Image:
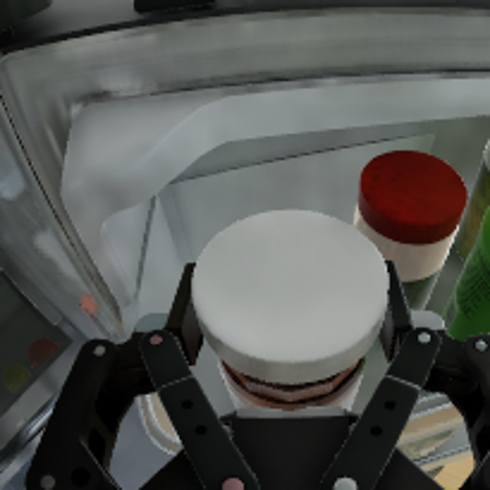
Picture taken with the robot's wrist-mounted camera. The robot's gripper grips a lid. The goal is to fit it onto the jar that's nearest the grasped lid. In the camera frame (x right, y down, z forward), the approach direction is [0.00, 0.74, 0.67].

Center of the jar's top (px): (291, 321)
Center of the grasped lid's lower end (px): (290, 299)
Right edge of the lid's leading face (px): (383, 295)
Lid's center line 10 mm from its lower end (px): (290, 284)
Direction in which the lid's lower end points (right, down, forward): [-0.01, 0.79, 0.61]
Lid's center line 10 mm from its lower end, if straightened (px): (290, 285)
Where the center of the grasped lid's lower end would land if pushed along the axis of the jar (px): (291, 326)
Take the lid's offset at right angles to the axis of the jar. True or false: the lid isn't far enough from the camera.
True
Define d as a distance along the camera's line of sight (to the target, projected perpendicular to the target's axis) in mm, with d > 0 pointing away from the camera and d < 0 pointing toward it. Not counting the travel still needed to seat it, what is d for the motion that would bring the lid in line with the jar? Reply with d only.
2.6
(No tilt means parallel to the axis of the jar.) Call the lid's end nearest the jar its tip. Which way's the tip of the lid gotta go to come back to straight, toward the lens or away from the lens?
Away
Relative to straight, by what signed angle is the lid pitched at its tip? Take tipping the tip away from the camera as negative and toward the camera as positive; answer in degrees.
+4°
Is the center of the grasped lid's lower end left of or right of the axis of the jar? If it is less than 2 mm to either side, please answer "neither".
neither
